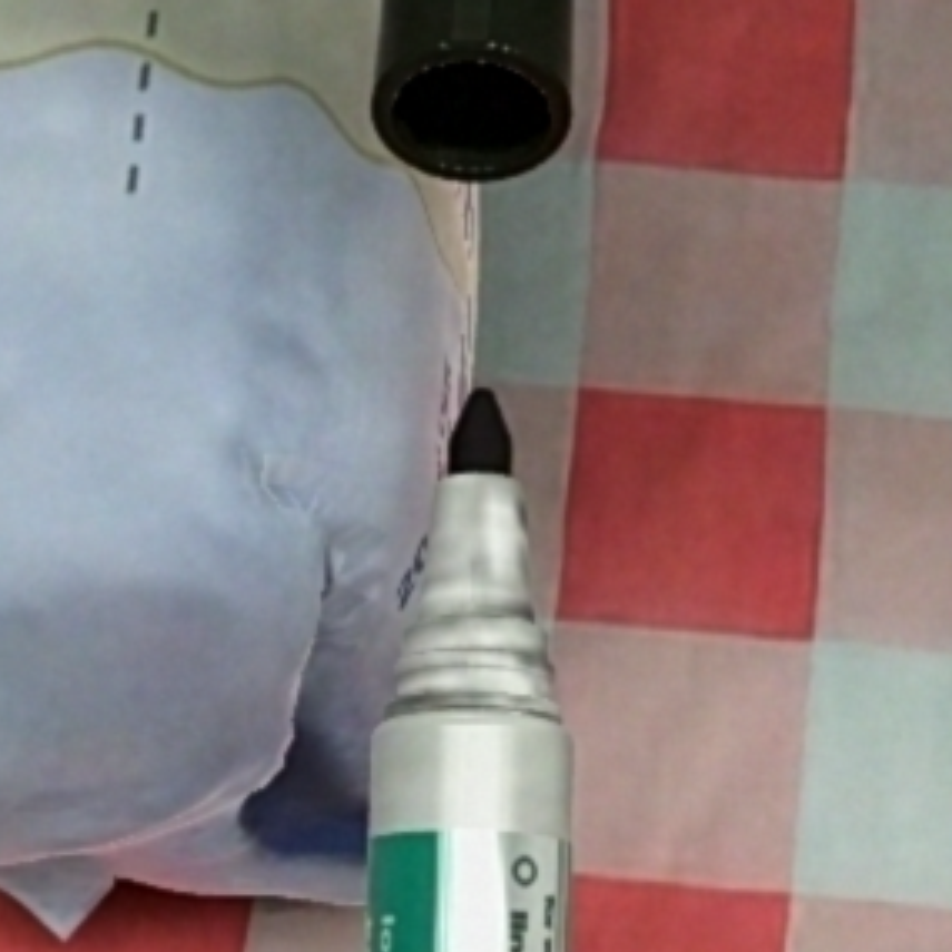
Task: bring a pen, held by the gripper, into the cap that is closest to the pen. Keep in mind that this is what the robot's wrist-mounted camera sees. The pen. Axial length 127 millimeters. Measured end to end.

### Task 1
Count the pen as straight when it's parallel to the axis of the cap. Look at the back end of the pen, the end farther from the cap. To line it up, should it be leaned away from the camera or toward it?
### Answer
Toward it

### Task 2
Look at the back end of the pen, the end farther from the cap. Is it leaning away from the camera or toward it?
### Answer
Away

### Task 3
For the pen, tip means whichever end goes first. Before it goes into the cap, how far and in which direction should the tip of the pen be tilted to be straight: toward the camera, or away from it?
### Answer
12° away from the camera

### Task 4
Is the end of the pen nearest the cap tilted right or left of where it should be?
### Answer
left

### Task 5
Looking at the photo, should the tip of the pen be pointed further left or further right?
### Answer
It should be pointed further right.

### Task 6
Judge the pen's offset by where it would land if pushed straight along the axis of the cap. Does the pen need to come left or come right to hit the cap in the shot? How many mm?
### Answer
Left, 2 mm

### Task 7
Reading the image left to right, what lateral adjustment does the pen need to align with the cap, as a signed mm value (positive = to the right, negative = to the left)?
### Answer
-2 mm

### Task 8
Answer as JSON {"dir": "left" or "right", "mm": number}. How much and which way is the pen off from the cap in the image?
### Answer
{"dir": "right", "mm": 2}
